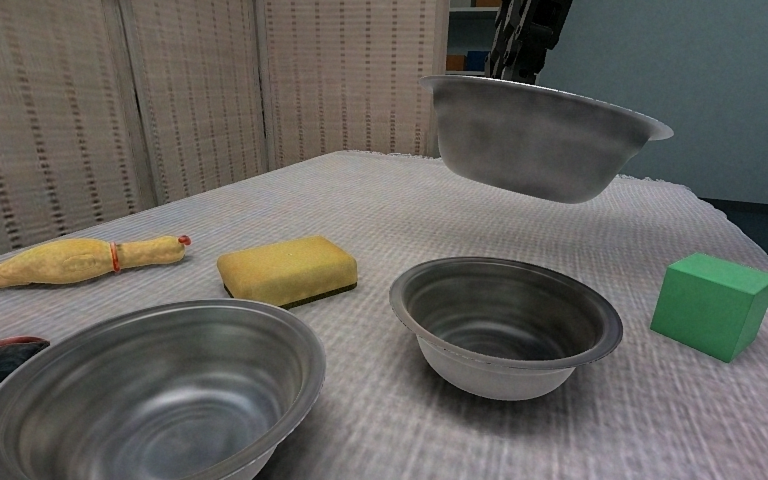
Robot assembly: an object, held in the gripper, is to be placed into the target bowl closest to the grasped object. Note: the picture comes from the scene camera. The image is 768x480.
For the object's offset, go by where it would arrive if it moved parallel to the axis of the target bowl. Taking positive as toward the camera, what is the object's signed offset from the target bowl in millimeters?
-11.7 mm
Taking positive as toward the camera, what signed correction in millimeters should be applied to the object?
+11.7 mm
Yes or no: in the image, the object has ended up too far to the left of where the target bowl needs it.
Yes
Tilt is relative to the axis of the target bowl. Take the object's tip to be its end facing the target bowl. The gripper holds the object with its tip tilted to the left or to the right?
The tip is tilted to the left.
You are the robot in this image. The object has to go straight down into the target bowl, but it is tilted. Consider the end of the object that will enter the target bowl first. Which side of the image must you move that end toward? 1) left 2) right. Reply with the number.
2
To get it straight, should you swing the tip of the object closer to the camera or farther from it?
farther
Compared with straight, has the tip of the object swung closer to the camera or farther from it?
closer
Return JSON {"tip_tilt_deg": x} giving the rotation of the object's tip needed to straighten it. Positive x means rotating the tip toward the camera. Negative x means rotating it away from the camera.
{"tip_tilt_deg": -10}
